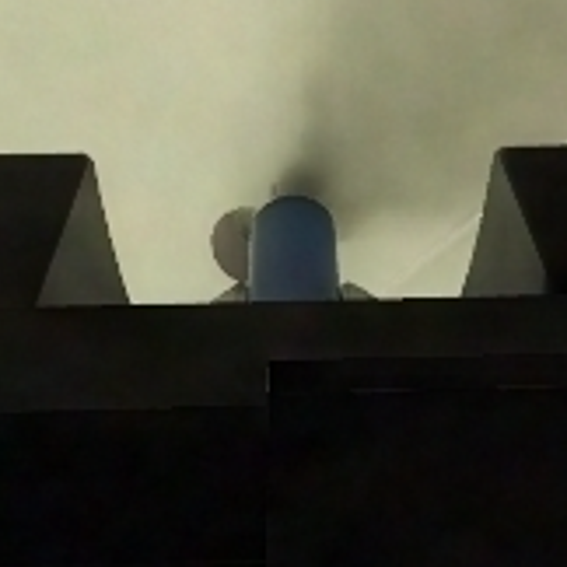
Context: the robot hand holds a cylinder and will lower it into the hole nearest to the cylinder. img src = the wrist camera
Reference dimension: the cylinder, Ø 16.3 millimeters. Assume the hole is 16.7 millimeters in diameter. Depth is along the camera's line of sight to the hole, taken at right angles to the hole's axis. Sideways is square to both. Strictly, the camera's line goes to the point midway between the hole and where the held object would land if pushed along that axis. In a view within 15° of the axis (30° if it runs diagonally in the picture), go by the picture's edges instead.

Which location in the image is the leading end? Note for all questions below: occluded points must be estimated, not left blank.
[293, 230]
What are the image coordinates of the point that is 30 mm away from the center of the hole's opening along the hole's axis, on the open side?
[197, 340]
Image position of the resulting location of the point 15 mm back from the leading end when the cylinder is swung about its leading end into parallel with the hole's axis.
[271, 272]
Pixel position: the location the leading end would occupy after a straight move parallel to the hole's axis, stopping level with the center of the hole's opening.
[297, 221]
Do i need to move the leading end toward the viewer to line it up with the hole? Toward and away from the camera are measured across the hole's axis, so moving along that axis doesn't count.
No
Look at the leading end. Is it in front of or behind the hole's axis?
In front
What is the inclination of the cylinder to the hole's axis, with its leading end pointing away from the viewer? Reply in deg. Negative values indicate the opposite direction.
0
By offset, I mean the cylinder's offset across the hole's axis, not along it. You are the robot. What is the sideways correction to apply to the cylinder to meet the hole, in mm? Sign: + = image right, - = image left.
-5.6 mm
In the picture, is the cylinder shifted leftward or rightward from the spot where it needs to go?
It's shifted rightward.
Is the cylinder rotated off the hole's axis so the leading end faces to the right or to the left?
Left
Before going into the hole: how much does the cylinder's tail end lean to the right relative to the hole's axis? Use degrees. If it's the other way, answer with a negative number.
17
